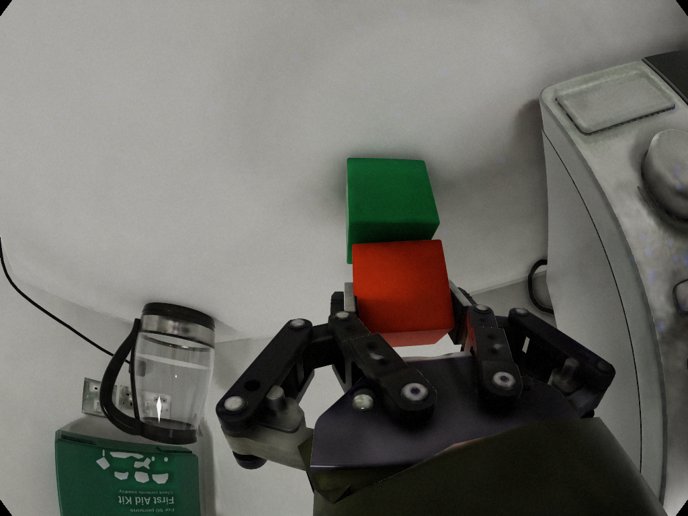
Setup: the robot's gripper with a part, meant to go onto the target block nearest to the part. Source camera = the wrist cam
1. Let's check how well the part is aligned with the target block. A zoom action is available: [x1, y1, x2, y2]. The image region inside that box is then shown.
[280, 190, 460, 370]
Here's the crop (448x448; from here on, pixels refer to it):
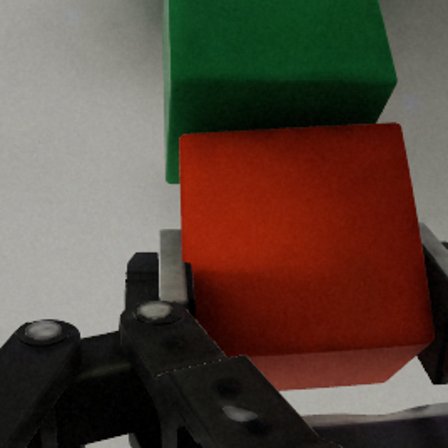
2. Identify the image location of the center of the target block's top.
(271, 139)
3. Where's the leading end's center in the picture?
(285, 174)
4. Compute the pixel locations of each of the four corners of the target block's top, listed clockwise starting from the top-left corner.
(170, 79), (400, 82), (346, 185), (164, 186)
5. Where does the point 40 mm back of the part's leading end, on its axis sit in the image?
(299, 333)
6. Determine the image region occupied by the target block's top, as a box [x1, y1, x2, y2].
[164, 79, 400, 186]
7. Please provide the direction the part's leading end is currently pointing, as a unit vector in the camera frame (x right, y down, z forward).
[-0.01, -0.89, 0.45]
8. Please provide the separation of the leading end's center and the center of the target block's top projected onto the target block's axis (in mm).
5 mm
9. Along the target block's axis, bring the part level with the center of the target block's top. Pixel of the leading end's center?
(283, 158)
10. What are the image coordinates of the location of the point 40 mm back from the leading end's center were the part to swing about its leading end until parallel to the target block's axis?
(300, 332)
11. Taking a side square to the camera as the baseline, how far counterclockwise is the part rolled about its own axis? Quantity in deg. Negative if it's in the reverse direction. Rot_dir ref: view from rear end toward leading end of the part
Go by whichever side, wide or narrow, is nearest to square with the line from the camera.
-6
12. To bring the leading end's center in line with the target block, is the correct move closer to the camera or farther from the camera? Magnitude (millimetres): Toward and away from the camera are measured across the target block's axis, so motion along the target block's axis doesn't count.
closer, 10 mm
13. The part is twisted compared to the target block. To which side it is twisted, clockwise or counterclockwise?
Counterclockwise
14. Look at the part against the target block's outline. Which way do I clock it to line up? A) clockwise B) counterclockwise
A
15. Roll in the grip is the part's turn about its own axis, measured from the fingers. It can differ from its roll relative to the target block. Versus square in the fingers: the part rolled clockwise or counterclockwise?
counterclockwise
